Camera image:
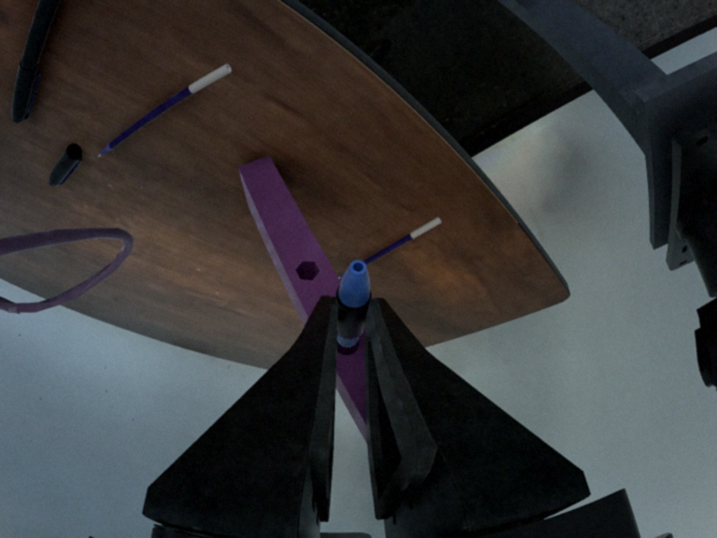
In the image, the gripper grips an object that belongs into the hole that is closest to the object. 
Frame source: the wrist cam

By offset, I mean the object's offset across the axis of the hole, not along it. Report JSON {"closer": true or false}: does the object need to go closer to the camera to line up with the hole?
{"closer": false}

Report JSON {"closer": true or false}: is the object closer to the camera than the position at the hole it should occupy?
{"closer": true}
